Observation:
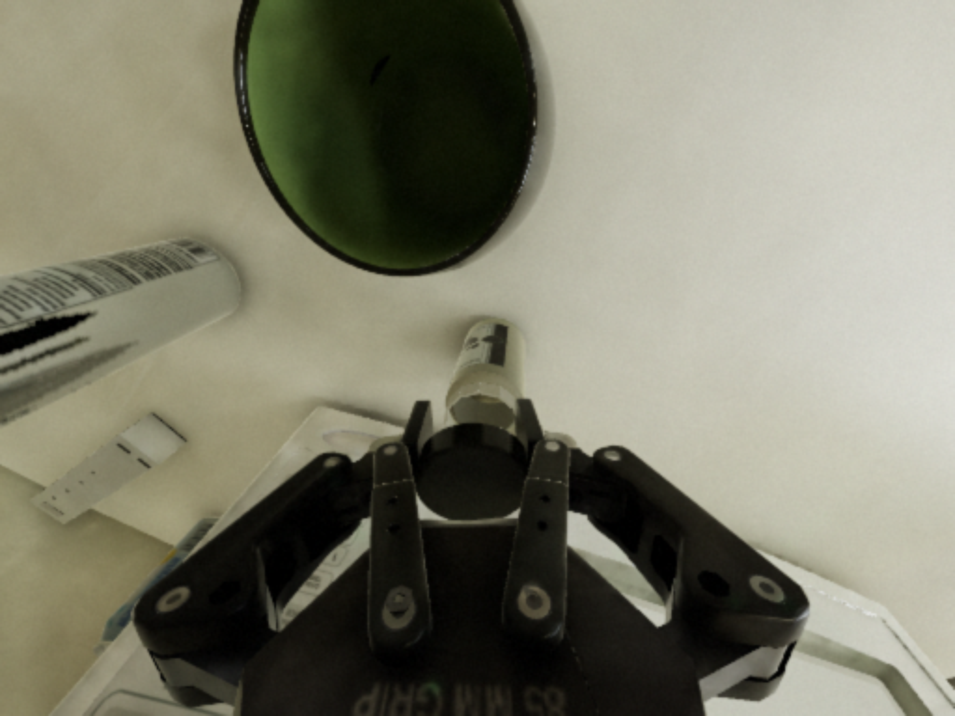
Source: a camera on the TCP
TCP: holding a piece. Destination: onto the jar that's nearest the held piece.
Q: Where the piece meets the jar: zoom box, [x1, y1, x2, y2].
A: [340, 310, 570, 540]
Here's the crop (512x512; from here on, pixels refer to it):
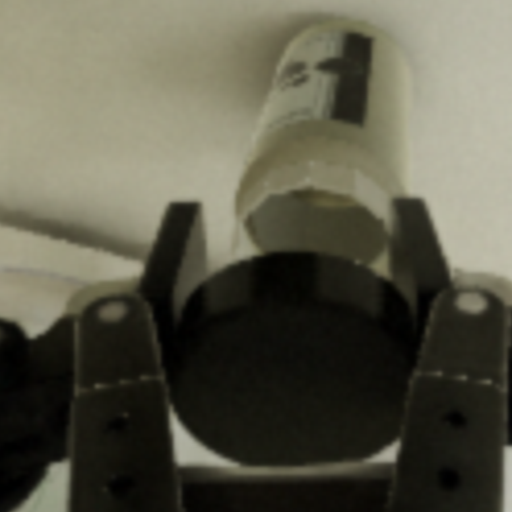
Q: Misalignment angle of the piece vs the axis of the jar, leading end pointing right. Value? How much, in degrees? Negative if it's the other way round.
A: -7
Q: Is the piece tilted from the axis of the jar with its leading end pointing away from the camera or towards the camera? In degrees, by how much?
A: 1 degree towards
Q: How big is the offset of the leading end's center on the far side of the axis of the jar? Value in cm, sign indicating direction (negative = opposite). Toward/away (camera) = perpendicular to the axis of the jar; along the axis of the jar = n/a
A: -0.6
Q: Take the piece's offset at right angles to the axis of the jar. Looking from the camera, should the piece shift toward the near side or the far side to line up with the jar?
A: Far side
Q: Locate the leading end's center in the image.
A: (296, 342)
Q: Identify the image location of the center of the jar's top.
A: (315, 253)
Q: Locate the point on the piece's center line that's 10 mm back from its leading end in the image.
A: (296, 387)
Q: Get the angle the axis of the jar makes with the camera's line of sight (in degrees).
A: 40
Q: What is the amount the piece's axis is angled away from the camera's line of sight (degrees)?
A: 48
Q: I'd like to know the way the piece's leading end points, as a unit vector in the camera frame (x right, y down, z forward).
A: [0.00, -0.51, 0.86]
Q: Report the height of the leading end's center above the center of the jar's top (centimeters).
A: 3.2
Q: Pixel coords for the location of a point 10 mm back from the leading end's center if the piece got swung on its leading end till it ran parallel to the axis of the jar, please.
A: (289, 385)
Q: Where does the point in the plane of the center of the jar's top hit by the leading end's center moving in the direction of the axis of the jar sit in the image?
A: (315, 232)
